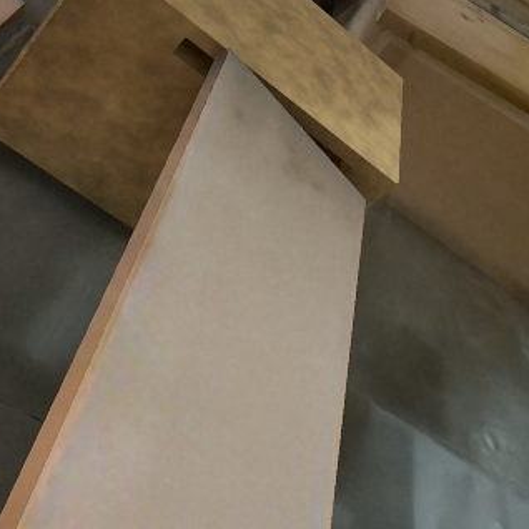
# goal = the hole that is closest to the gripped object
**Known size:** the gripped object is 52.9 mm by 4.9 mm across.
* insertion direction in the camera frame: [0.10, -0.61, 0.79]
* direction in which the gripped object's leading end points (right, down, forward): [0.10, -0.56, 0.82]
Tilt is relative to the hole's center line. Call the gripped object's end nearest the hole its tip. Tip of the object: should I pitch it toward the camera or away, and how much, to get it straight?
Toward, 3°
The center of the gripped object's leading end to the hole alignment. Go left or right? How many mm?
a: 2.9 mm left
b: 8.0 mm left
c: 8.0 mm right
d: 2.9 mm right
b
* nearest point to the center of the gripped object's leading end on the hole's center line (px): (264, 117)
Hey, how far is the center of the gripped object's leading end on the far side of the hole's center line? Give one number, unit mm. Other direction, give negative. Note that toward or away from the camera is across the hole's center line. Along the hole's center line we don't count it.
+1.7
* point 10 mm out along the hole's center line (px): (259, 134)
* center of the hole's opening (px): (265, 112)
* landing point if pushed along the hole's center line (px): (295, 126)
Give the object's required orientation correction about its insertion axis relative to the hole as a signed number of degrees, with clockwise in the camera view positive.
-9°
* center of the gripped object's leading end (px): (294, 131)
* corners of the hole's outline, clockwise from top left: (185, 36), (352, 167), (338, 180), (172, 52)
